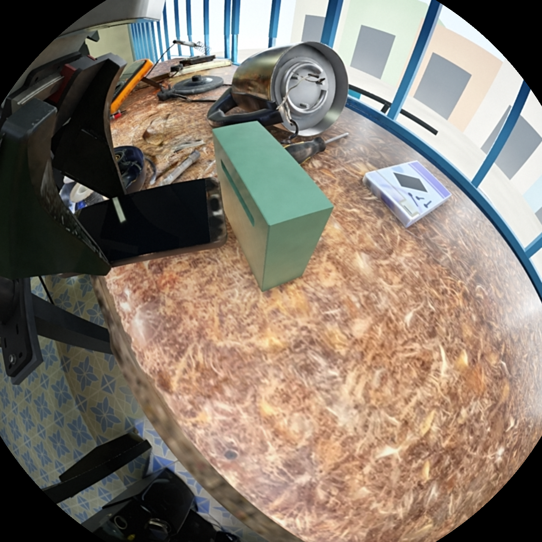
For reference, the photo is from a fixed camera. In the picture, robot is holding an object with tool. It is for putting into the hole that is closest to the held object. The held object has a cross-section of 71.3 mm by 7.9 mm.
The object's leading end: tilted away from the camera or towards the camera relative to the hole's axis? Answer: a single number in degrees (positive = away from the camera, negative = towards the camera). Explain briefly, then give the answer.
If it were straight, the object would be seen about 82° from end-on
It's seen about 89° from end-on
Its rear end leans 89 - 82 = 7° away from the camera, so its leading end points towards the camera
So: -7
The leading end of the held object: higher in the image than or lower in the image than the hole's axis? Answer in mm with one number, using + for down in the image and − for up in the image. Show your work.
Leading end at (223, 206), hole at (235, 188)
Gap along the axis ≈ 10.5 mm
Pushed straight in, it lands at (236, 202)
Its miss has a component of 13.9 px down in the image
Scale that way ≈ 1.31 px/mm
Offset = 13.9 / 1.31 = 10.6 mm
So: 10.6
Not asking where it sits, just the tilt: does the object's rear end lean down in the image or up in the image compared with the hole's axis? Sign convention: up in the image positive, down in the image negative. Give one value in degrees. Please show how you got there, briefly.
Leading end at (223, 206)
50 mm back along its center line: (160, 217)
If it were straight, that would be at (161, 228)
The difference has a component of 10.5 px up in the image
At about 1.29 px/mm, that's 10.5 / 1.29 = 8.1 mm
Its rear end leans asin(8.1 / 50) = 9° that way, so its leading end points down in the image
So: 9
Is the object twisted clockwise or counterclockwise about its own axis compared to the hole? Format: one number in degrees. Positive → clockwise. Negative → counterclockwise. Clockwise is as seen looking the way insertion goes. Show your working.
Across its leading end, its midline runs from (219, 181) to (228, 239)
Matched to the hole, that would run from (219, 180) to (228, 240)
So it's rolled about 1° counterclockwise
So: -1
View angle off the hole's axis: 78°
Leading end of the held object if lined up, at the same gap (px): (221, 192)
